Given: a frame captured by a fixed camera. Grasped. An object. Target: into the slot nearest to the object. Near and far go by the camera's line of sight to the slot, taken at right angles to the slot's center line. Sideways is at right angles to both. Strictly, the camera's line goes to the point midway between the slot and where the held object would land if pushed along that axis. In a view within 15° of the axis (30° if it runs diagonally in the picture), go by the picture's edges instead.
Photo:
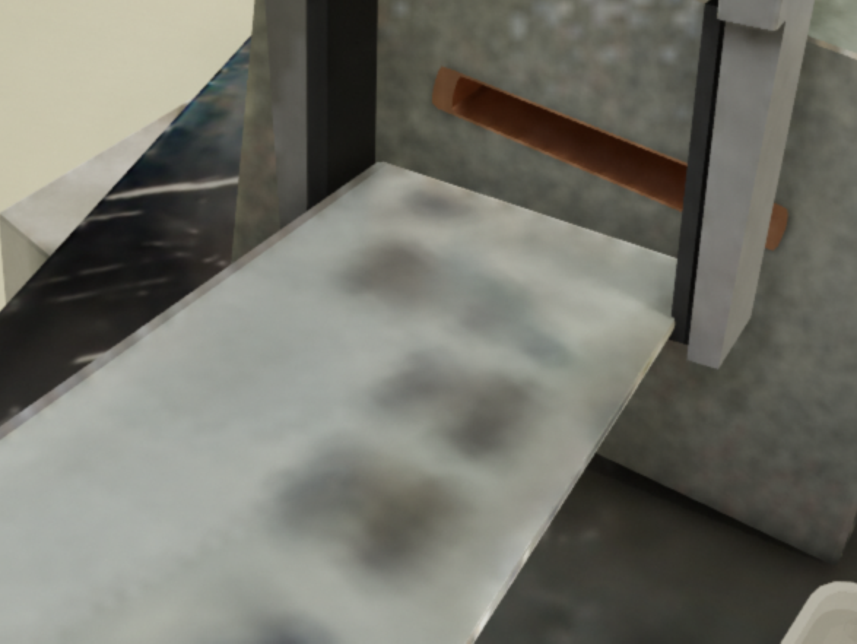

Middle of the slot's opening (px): (602, 153)
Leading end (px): (536, 220)
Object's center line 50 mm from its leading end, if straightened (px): (327, 421)
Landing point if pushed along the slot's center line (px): (620, 139)
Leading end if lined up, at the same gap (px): (517, 235)

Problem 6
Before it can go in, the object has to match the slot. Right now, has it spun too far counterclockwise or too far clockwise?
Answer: counterclockwise

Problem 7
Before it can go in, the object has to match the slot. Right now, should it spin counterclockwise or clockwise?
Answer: clockwise

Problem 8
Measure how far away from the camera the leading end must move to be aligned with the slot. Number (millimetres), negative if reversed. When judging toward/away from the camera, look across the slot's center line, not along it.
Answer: 4.2

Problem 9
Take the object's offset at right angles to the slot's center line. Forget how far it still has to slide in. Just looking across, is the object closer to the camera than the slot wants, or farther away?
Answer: closer

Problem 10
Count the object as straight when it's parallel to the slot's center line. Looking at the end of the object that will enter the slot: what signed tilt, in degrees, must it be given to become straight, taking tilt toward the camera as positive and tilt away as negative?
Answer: 6°

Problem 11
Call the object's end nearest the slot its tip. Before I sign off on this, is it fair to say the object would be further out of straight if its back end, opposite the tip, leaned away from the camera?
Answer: No
